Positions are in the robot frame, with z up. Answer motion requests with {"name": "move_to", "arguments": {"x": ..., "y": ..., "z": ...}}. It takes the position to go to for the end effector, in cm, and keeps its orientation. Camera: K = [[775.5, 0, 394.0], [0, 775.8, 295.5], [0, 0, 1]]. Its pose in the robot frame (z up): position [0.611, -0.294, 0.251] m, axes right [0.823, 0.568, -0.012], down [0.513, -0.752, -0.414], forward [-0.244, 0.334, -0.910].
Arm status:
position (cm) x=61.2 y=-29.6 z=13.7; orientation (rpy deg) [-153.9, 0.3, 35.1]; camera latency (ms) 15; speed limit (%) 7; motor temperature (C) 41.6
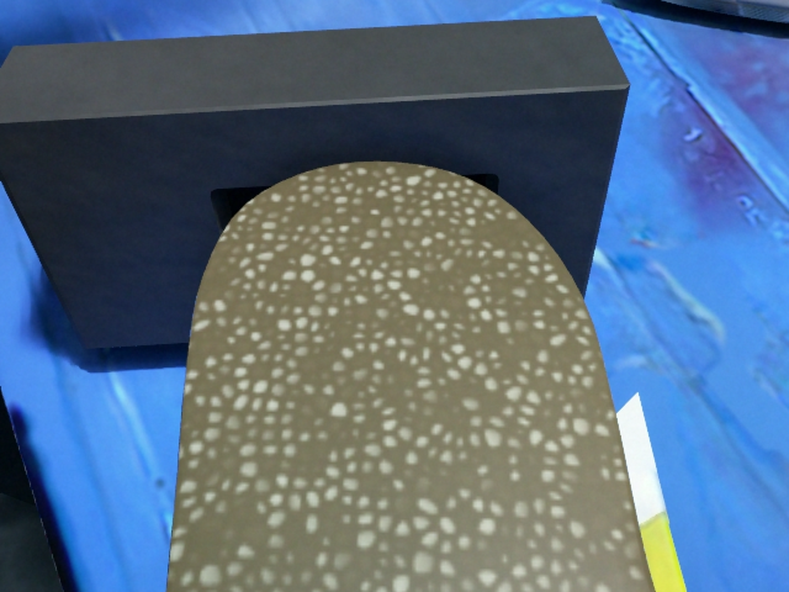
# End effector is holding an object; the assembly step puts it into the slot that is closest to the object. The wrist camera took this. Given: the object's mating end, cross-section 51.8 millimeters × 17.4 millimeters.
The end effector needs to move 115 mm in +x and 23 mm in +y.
{"name": "move_to", "arguments": {"x": 72.7, "y": -27.3, "z": 13.7}}
